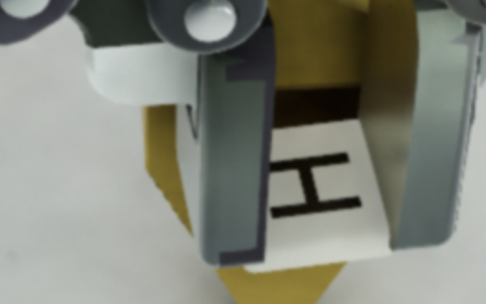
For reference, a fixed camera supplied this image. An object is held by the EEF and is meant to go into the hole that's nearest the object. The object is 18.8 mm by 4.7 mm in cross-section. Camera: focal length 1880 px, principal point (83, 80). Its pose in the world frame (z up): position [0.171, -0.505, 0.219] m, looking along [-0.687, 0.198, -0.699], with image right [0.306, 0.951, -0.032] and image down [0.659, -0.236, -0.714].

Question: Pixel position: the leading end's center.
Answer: (291, 136)
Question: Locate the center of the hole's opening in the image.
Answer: (290, 109)
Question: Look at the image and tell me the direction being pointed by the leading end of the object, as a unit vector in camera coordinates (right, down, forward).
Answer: [-0.11, -0.73, 0.67]
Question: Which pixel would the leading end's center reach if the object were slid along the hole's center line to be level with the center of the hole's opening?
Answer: (290, 128)
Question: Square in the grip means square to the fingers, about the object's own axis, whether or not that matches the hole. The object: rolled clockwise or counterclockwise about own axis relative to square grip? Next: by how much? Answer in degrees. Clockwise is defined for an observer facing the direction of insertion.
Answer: Counterclockwise, 1.5°
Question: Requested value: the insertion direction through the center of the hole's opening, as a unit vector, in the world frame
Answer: [-0.96, 0.28, 0.00]
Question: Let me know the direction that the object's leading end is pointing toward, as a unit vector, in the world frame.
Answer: [-0.98, 0.20, 0.06]
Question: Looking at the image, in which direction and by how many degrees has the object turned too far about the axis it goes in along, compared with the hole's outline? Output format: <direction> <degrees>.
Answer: counterclockwise 1.9
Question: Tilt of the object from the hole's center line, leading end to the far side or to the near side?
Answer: Near side
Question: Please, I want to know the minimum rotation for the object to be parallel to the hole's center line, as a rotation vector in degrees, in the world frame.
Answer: [-1, -3, -5]
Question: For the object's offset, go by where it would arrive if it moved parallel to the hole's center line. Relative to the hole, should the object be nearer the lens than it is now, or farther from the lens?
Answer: Nearer
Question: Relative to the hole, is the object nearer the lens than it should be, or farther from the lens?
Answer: Farther
